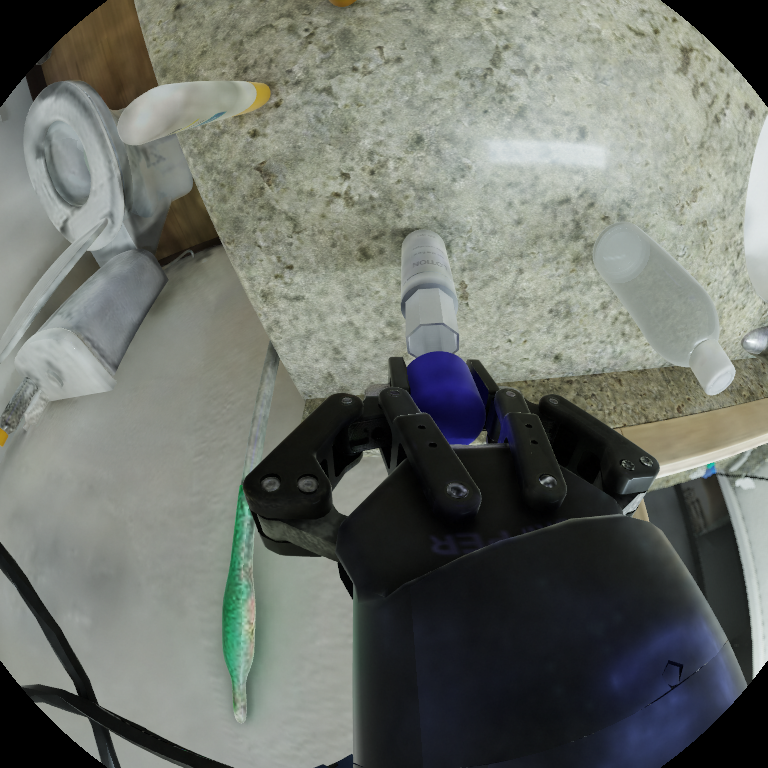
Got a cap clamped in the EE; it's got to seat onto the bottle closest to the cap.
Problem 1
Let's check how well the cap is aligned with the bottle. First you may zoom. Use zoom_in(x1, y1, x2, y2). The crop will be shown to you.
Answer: zoom_in(320, 270, 530, 480)
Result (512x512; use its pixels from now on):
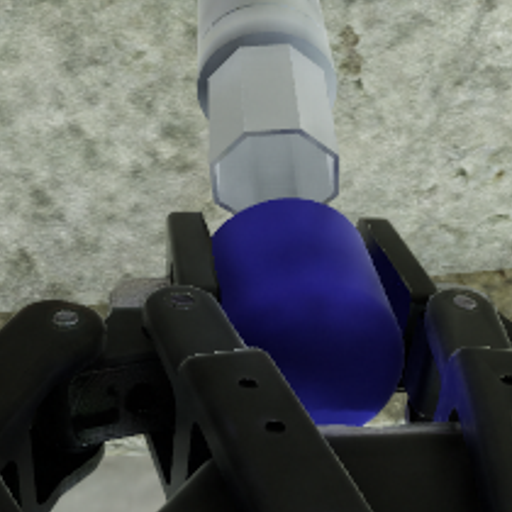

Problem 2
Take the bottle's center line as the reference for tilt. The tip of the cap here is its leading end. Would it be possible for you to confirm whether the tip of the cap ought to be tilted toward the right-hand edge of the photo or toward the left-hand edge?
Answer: It ought to be tilted toward the right-hand edge.

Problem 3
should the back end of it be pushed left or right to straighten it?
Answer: left

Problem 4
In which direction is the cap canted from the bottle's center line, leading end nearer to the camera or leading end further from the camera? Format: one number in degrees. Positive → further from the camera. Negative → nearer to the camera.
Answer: 15

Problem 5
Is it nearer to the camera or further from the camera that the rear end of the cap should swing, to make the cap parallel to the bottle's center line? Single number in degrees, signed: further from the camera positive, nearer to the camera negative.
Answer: 15

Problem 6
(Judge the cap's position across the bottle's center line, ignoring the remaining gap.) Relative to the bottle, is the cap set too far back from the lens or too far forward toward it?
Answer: Too far back from the lens, 7.1 mm.

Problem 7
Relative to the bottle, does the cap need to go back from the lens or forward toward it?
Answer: Forward toward the lens, 7.1 mm.
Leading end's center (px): (283, 274)
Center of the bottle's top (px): (274, 180)
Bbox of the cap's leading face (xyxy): [197, 198, 367, 342]
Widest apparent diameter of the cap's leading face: 172 px
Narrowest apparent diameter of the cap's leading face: 141 px
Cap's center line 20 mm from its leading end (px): (299, 333)
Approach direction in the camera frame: [0.04, -0.76, 0.65]
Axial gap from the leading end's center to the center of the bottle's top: 21.4 mm
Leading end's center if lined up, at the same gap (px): (281, 251)
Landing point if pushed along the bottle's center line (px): (277, 203)
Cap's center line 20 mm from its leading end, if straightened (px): (289, 353)
